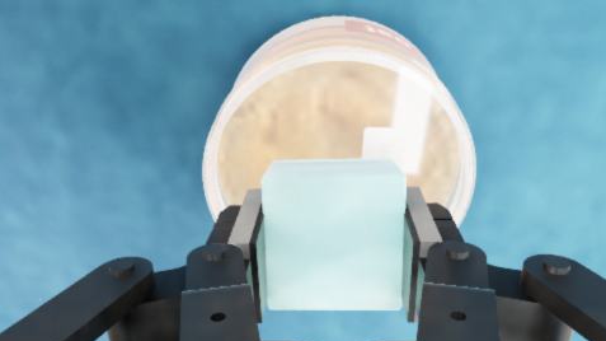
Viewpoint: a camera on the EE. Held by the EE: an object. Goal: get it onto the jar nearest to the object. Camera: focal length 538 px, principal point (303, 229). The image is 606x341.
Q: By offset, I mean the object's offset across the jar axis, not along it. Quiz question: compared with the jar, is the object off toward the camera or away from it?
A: Away from it
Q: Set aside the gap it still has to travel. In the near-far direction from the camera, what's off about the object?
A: It's too far from the camera.
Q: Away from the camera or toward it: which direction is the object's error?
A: Away from the camera.
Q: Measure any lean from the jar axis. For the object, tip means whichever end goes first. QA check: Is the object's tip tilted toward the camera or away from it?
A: The tip is tilted 18° away from the camera.
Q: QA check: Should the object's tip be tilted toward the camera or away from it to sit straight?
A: The tip should be tilted 18° toward the camera.
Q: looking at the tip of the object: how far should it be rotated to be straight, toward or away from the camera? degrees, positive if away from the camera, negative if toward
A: -18°
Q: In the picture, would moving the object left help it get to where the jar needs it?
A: No
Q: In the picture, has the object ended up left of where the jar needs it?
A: Yes
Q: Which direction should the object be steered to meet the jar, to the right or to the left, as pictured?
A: It should be steered to the right.
